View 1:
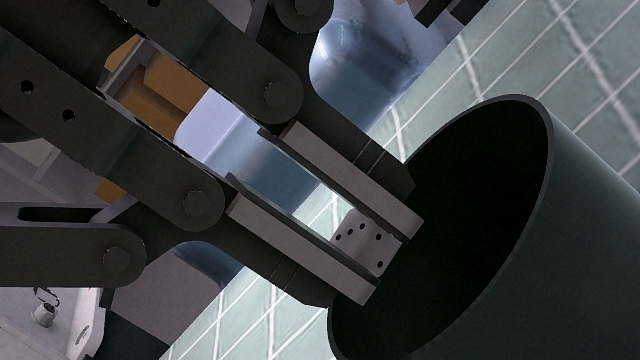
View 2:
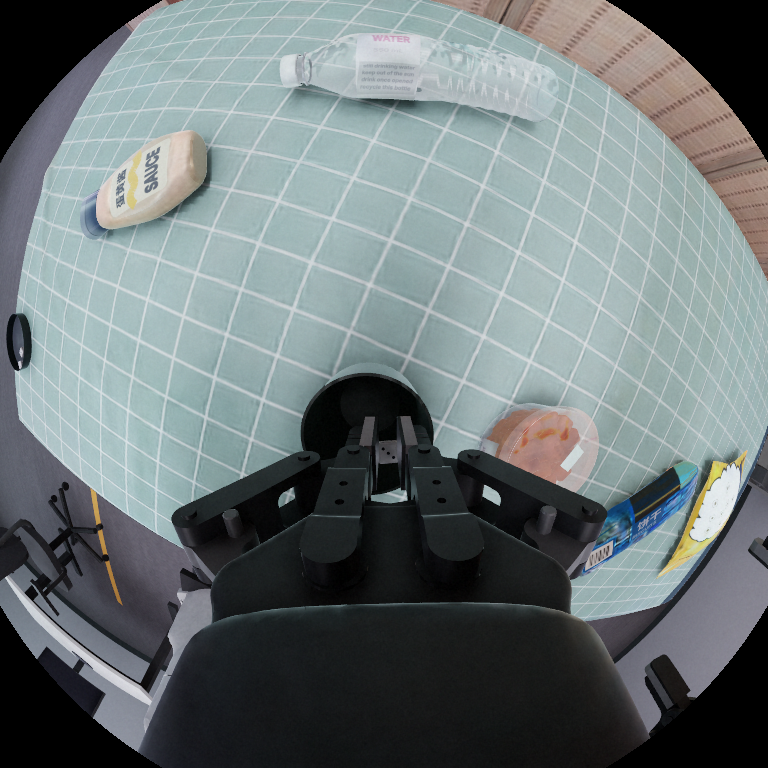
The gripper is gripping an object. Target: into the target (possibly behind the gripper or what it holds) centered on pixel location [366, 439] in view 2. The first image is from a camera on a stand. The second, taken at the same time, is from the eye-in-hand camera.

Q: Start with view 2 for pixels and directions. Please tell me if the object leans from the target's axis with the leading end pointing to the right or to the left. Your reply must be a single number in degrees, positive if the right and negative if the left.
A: +1.0

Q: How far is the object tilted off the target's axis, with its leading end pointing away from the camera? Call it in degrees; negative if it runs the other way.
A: +17.8

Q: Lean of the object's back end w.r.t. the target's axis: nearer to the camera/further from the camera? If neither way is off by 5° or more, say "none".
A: Nearer

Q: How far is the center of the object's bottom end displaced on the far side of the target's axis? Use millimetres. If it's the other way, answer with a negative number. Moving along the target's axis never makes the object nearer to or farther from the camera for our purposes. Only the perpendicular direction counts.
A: +4.6

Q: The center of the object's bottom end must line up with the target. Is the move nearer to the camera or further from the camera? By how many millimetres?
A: Nearer, 4.6 mm
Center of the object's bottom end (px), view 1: x=380, y=252
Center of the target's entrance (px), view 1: x=431, y=227
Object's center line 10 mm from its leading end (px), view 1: x=353, y=234
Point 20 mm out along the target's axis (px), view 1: x=366, y=180
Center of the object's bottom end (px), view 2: x=388, y=450
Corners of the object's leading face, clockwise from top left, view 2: x=377, y=441, x=397, y=439, x=398, y=459, x=378, y=461
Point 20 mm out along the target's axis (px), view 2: x=365, y=454
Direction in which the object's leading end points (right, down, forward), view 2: [0.00, 0.08, 1.00]
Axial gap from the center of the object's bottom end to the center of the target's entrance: 4.7 mm
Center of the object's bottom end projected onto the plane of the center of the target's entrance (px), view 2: x=387, y=446
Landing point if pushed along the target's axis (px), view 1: x=394, y=263

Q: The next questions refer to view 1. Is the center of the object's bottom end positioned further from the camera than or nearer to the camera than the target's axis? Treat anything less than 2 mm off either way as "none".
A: Further

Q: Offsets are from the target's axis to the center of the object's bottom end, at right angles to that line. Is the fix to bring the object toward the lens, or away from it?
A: Toward the lens, 4.8 mm.
